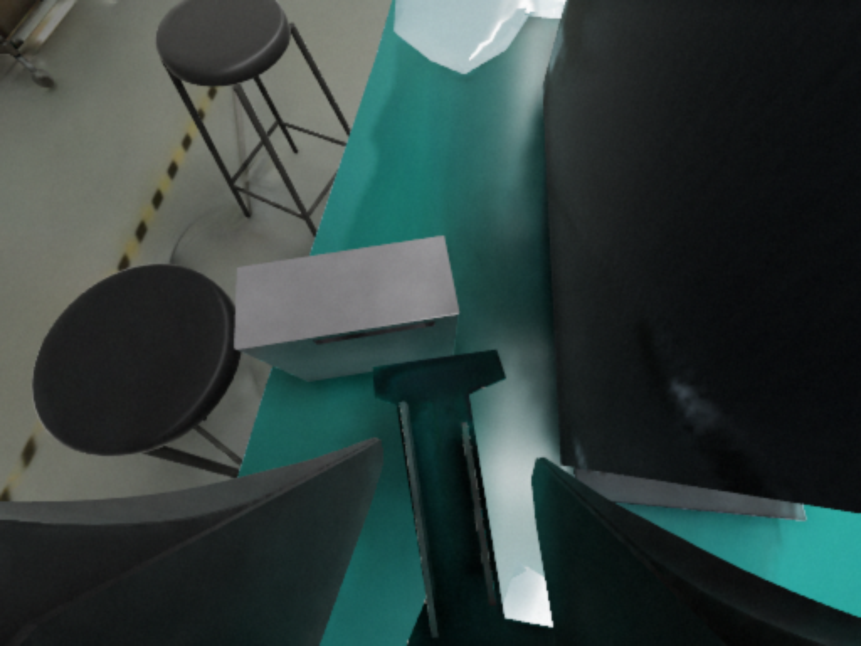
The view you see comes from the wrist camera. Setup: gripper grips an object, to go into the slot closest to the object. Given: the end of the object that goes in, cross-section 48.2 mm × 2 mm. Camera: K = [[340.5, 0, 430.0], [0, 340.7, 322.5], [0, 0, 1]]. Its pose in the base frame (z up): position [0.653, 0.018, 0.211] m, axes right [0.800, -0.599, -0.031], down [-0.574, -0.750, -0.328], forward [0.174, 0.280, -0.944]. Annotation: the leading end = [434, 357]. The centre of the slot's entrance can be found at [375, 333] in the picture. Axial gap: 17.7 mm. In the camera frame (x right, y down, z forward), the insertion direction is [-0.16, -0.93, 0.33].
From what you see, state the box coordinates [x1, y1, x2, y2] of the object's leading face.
[372, 346, 495, 368]
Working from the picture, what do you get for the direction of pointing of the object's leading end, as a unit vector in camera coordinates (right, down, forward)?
[-0.15, -0.89, 0.43]
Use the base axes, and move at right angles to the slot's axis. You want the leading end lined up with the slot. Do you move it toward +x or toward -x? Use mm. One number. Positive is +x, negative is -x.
-20.5
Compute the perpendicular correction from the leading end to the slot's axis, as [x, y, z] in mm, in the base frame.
[-20.5, 10.8, -12.5]
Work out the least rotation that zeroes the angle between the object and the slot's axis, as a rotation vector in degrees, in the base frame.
[5, -3, 0]
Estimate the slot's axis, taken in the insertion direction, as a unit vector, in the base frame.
[0.47, 0.88, 0.00]
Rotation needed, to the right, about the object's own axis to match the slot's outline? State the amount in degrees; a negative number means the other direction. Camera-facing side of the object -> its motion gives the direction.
2
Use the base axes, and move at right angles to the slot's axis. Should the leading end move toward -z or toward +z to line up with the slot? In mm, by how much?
12.5 mm -z
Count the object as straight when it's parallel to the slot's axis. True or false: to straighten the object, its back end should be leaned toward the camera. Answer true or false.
false
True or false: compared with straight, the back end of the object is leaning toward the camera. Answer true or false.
true
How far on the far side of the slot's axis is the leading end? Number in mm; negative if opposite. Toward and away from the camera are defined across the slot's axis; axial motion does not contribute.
-14.1
